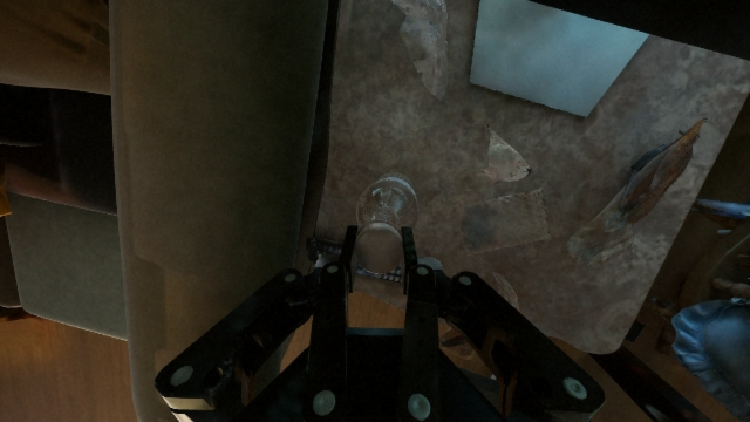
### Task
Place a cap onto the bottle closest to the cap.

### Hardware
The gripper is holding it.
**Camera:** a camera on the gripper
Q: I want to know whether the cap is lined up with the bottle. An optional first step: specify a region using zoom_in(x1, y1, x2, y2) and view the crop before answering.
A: zoom_in(320, 170, 440, 290)
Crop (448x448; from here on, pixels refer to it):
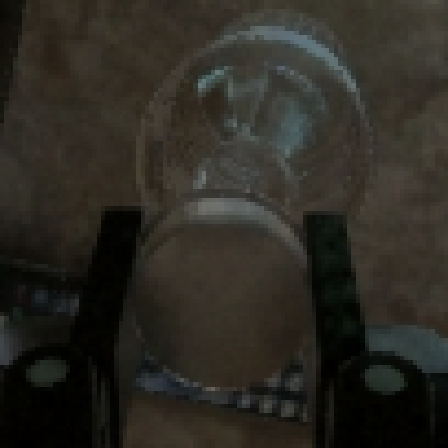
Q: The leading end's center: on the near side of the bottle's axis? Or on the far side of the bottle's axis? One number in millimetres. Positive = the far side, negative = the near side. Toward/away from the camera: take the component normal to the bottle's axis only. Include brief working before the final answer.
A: Leading end at (224, 274), bottle at (243, 199)
Gap along the axis ≈ 61.6 mm
Pushed straight on, it lands at (247, 181)
Its miss has a component of 18.4 px to the near side
Scale that way ≈ 4.23 px/mm
Offset = 18.4 / 4.23 = 4.3 mm
=> -4.3
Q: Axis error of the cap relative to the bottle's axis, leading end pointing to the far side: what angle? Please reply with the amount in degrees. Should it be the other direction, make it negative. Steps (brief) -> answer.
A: If it were straight, the cap would be seen about 21° from end-on
It's seen about 20° from end-on
Its rear end leans 21 - 20 = 1° to the near side, so its leading end points to the far side
=> 1
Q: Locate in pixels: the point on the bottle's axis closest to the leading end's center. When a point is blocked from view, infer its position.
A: (218, 298)
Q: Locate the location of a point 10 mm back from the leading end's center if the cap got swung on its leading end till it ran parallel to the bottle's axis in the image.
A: (218, 296)
